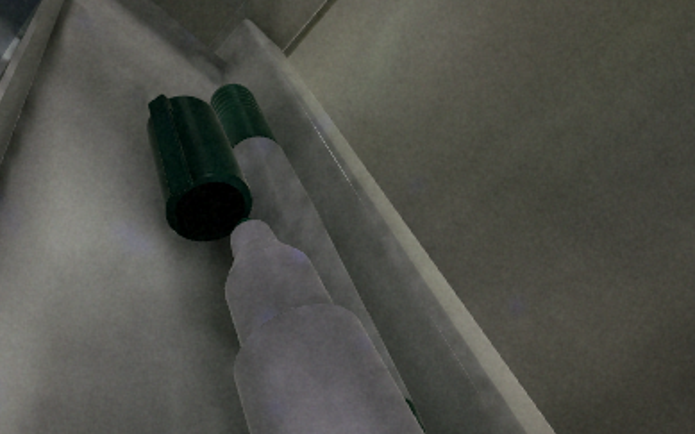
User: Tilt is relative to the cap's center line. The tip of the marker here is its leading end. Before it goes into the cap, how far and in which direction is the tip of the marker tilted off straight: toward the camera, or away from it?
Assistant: 6° away from the camera
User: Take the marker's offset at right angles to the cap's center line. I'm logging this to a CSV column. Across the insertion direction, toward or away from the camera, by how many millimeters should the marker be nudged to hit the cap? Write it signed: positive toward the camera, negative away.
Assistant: -5.9
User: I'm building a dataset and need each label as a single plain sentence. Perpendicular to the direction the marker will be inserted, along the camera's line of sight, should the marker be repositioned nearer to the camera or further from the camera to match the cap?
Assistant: It should be repositioned further from the camera.
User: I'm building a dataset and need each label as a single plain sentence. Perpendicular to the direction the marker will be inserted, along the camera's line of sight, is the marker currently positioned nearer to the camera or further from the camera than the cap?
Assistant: It is positioned nearer to the camera.
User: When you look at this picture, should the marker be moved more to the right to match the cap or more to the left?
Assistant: left
